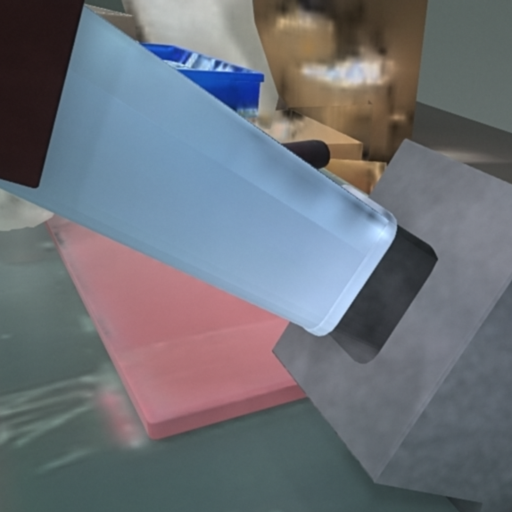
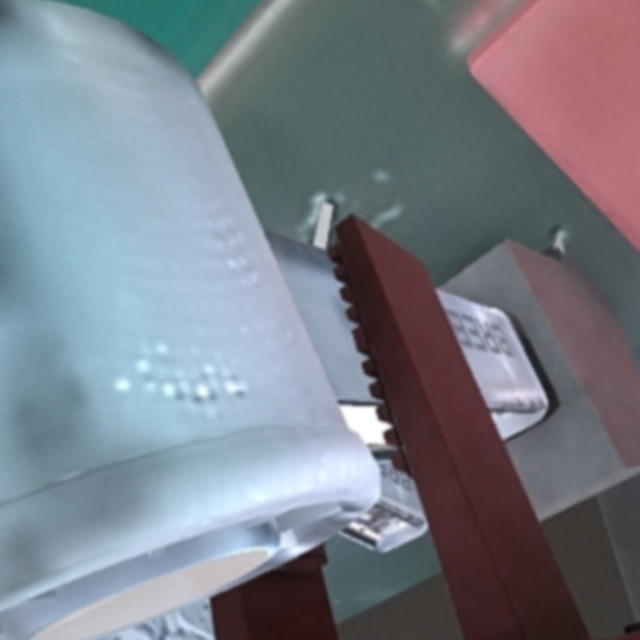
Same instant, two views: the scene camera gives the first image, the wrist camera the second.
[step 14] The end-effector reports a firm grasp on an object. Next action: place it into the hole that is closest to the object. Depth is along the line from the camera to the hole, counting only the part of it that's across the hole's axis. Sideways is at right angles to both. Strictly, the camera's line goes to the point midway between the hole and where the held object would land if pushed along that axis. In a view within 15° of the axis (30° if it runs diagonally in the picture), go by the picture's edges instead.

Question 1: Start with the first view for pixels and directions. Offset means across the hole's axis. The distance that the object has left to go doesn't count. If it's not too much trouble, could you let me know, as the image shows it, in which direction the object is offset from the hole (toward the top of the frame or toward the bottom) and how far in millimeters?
Toward the top of the frame, 1.7 mm
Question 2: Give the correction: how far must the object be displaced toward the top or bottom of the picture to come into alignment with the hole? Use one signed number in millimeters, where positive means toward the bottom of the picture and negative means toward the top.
+1.7 mm
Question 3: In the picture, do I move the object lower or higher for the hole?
Move it lower in the picture.
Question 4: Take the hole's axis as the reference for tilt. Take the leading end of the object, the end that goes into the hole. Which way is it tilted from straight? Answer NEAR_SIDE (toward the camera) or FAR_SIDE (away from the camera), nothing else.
NEAR_SIDE
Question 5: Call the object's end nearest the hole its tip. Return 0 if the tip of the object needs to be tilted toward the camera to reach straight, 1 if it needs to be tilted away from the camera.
1
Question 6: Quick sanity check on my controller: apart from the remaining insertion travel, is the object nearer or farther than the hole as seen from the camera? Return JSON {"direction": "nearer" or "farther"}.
{"direction": "farther"}
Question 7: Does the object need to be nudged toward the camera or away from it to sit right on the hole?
Toward it
